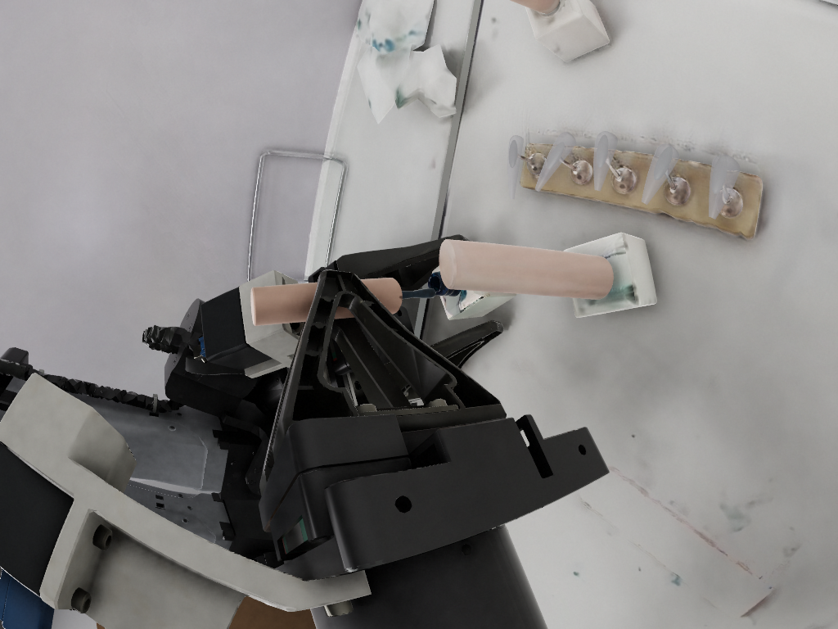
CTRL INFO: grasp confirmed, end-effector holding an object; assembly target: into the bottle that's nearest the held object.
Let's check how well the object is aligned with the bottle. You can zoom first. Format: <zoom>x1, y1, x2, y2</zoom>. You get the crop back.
<zoom>400, 230, 500, 330</zoom>
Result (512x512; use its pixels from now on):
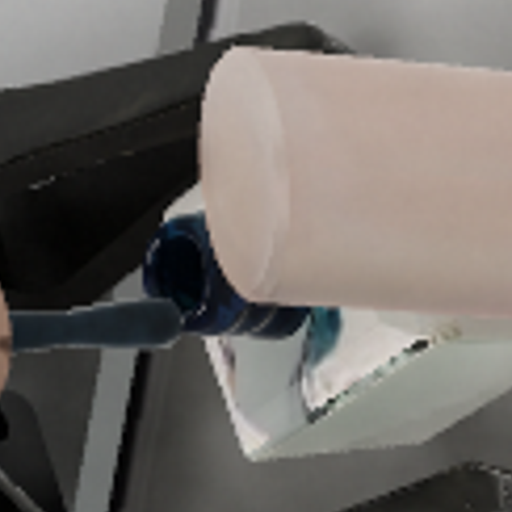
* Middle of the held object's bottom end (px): (174, 321)
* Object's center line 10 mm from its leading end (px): (91, 327)

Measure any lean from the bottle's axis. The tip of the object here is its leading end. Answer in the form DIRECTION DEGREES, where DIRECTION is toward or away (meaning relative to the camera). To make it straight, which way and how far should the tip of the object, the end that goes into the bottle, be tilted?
toward 3
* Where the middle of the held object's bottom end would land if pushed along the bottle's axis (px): (217, 319)

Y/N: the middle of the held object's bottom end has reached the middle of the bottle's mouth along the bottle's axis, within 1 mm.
No

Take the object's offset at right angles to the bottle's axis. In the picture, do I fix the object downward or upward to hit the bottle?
Fix it upward in the picture.

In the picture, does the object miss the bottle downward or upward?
It misses downward in the picture.
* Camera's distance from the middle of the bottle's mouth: 18.1 cm
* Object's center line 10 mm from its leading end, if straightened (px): (87, 325)
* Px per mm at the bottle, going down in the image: 10.4
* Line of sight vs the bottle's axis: 50 degrees
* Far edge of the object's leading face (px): (158, 321)
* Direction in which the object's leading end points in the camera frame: [0.76, -0.09, 0.65]

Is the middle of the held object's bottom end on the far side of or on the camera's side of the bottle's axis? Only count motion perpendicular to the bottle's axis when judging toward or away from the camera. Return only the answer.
Camera's side

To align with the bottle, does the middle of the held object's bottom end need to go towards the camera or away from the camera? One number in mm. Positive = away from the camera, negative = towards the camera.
5.9
